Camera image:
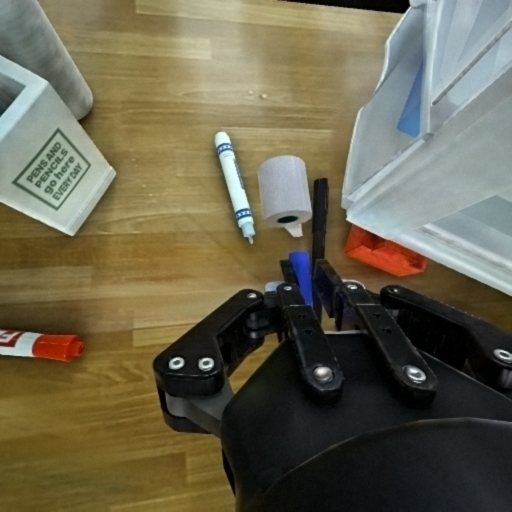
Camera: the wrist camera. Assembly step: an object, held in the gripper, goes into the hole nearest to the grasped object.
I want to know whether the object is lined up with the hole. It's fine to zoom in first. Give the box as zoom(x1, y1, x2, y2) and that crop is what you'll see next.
zoom(220, 190, 360, 330)
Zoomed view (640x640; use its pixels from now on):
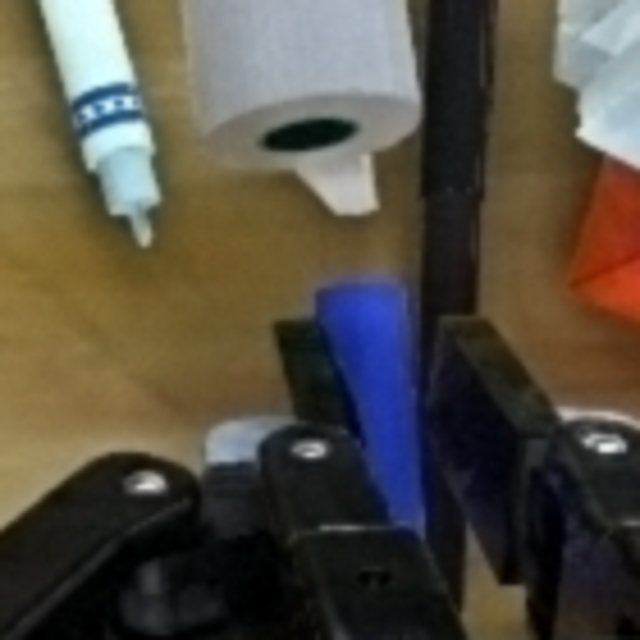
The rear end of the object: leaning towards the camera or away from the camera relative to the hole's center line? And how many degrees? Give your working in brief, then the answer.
If it were straight, the object would be seen about 79° from end-on
It's seen about 79° from end-on
Its rear end leans 79 - 79 = 0°
Final answer: 0 degrees
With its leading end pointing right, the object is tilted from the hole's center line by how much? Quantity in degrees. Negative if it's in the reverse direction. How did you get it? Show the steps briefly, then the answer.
Leading end at (358, 290)
20 mm back along its center line: (368, 422)
If it were straight, that would be at (376, 422)
The difference has a component of 7.9 px left
At about 6.87 px/mm, that's 7.9 / 6.87 = 1.1 mm
Its rear end leans asin(1.1 / 20) = 3° that way, so its leading end points right
Final answer: 3
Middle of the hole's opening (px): (308, 135)
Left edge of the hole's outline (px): (263, 142)
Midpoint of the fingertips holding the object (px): (367, 375)
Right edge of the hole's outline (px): (355, 128)
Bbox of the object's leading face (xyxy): [312, 280, 404, 299]
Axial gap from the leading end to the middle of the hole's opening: 27.5 mm
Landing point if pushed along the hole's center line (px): (334, 118)
